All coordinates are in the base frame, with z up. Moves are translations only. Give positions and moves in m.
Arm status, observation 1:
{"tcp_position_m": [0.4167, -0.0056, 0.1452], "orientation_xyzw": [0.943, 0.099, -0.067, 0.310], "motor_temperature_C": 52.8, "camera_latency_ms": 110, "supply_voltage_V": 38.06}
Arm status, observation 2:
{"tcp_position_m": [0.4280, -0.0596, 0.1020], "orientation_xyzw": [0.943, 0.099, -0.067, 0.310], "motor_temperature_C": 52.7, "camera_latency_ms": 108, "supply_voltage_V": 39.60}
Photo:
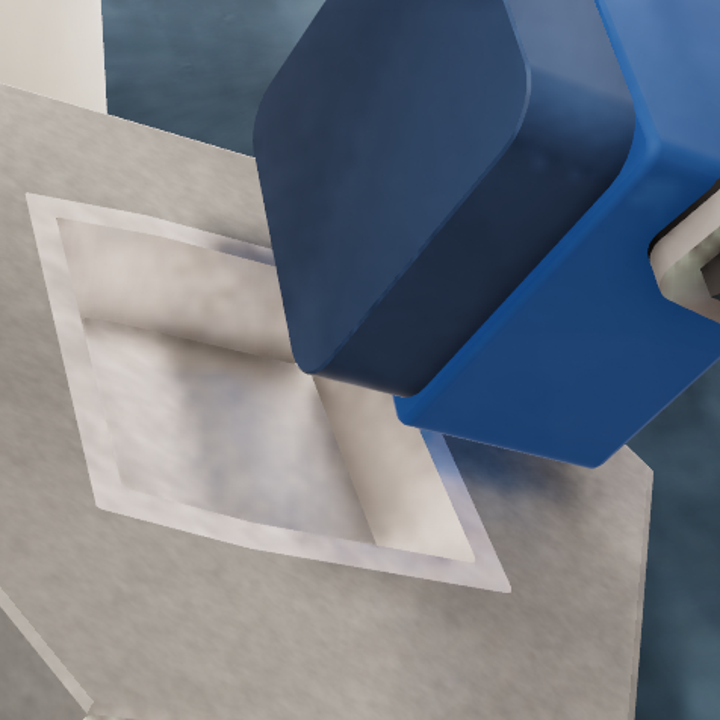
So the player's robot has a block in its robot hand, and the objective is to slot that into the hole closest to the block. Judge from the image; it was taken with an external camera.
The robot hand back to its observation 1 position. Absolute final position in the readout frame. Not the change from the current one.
[0.4167, -0.0056, 0.1452]
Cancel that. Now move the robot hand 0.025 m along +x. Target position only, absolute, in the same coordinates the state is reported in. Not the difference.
[0.4530, -0.0596, 0.1020]
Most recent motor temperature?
52.7 C
